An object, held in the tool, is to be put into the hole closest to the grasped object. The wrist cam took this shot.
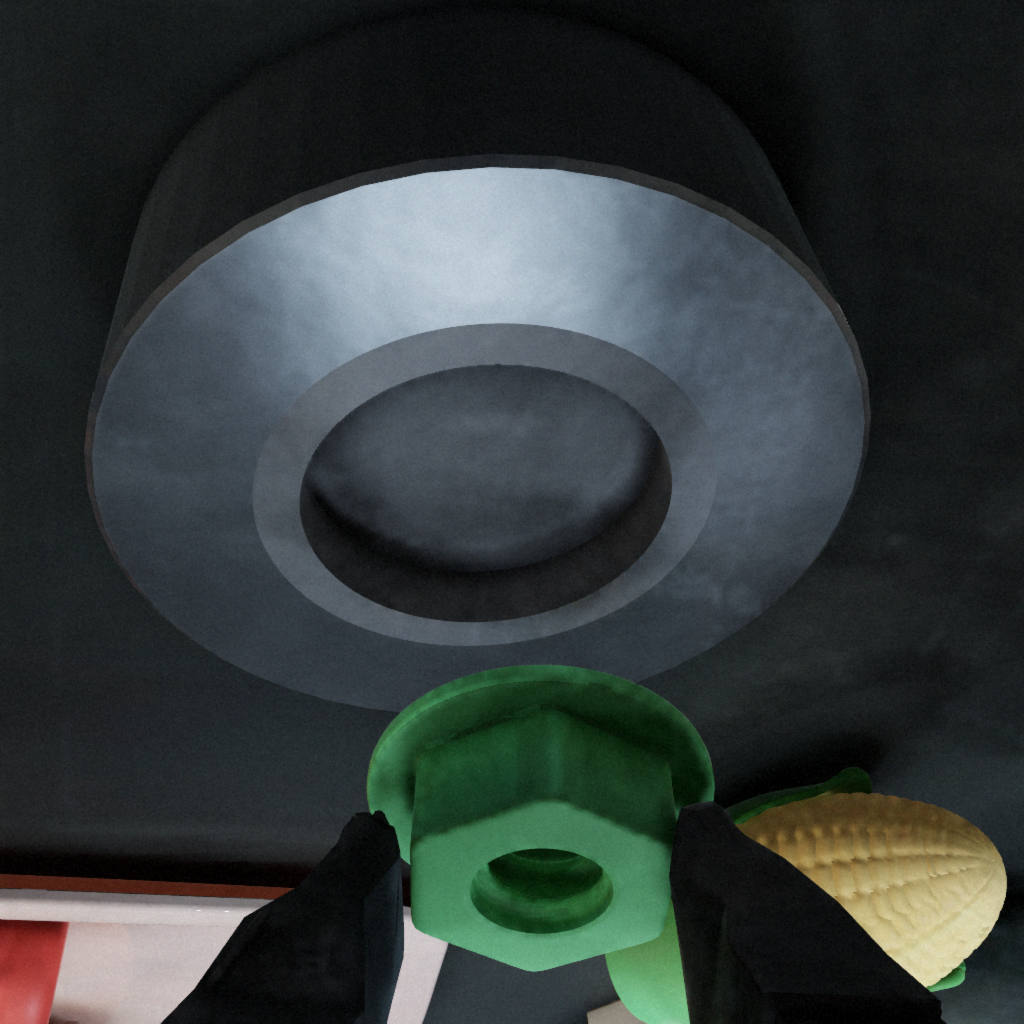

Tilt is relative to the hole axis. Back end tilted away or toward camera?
toward
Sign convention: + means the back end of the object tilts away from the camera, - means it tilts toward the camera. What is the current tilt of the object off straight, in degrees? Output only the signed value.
-11
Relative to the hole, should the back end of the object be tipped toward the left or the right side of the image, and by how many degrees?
Toward the right side, 5 degrees
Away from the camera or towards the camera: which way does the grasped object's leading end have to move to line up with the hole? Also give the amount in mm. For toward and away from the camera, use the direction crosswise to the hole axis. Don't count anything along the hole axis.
Towards, 17.3 mm
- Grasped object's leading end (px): (539, 784)
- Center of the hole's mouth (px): (488, 509)
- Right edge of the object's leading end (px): (712, 776)
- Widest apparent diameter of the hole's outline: 373 px
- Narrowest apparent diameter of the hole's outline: 255 px
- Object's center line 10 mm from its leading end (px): (541, 869)
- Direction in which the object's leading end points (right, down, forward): [0.01, -0.60, 0.80]
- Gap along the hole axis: 22.1 mm
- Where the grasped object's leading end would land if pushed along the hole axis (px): (519, 609)
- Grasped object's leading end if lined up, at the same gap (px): (506, 690)
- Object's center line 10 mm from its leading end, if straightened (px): (551, 879)
